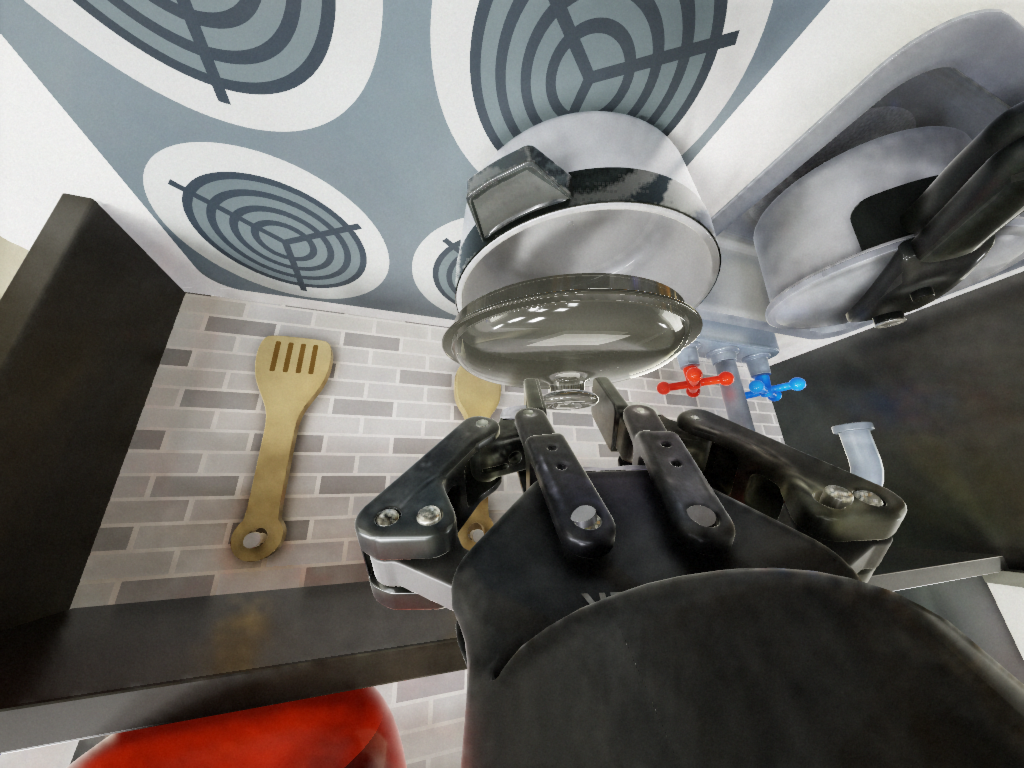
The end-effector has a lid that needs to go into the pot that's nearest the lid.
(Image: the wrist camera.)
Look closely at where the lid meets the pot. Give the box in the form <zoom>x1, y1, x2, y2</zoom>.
<zoom>230, 10, 770, 550</zoom>
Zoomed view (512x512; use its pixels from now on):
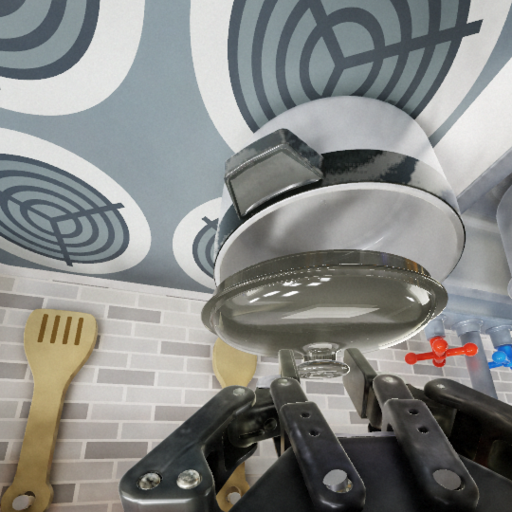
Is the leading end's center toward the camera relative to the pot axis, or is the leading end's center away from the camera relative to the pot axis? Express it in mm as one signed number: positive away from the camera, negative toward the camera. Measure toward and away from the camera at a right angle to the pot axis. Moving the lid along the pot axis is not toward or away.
5
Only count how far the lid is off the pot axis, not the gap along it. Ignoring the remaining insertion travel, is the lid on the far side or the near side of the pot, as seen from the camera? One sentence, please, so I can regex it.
It is on the far side.
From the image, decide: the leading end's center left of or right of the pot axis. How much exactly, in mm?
9 mm left
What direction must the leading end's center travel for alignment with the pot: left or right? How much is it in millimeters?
9 mm right
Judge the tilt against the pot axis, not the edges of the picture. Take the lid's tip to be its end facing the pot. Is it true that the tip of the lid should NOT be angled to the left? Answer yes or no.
no
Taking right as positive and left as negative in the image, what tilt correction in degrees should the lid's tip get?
-2°
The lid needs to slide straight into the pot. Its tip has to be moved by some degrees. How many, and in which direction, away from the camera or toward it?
7 degrees, away from the camera.
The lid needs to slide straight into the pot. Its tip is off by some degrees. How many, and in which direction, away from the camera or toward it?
7 degrees, toward the camera.
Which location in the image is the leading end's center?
(316, 304)
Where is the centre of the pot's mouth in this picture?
(331, 281)
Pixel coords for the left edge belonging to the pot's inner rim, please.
(226, 296)
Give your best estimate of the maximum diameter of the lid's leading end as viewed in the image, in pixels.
221
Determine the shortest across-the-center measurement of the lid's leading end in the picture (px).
83
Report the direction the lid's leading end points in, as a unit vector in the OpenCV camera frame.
[-0.02, -0.98, 0.21]
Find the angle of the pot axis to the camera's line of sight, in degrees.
58
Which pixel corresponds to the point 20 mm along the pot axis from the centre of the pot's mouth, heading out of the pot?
(335, 315)
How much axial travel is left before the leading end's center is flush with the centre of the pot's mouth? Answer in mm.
10 mm
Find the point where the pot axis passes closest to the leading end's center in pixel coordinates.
(333, 297)
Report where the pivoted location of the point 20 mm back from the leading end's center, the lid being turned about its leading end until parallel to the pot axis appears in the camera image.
(319, 338)
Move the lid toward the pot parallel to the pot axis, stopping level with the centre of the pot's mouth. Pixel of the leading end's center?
(314, 288)
